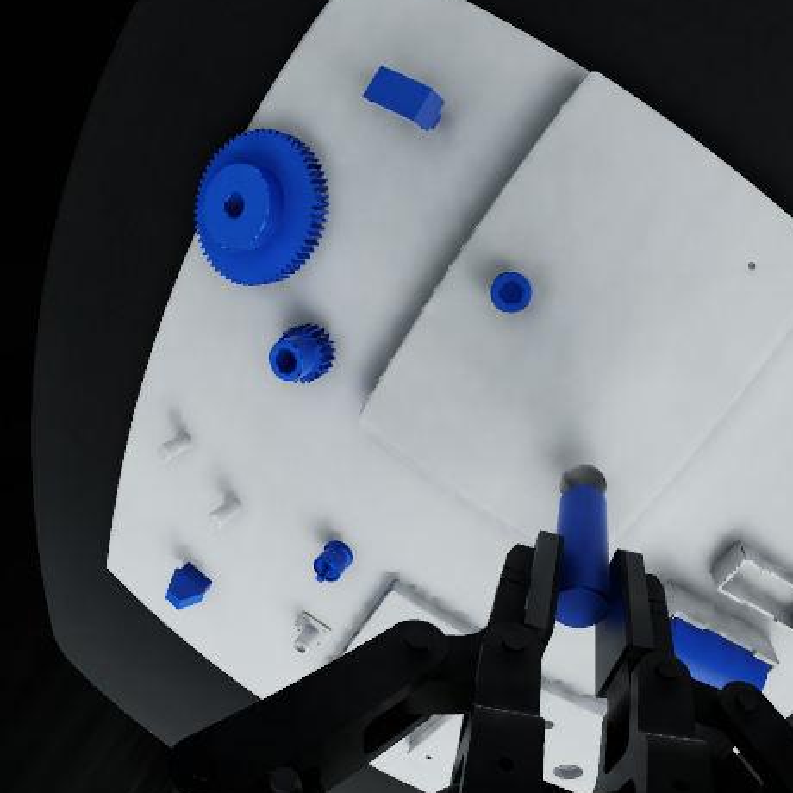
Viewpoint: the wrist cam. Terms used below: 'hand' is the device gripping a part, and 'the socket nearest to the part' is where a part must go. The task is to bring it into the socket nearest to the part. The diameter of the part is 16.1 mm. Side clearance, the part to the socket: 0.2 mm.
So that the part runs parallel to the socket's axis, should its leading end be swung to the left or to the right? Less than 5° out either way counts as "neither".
neither
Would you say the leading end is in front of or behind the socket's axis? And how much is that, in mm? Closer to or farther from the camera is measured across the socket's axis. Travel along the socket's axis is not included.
0.3 mm behind
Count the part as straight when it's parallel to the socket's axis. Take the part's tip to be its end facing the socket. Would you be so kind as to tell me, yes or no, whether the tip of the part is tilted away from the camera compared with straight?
No
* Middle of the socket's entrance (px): (582, 486)
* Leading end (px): (582, 504)
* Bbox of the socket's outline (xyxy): [559, 465, 606, 506]
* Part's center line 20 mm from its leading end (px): (581, 540)
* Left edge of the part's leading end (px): (558, 503)
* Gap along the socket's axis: 13.5 mm
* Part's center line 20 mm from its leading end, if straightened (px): (582, 535)
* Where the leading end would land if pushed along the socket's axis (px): (583, 486)
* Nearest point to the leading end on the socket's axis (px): (582, 503)
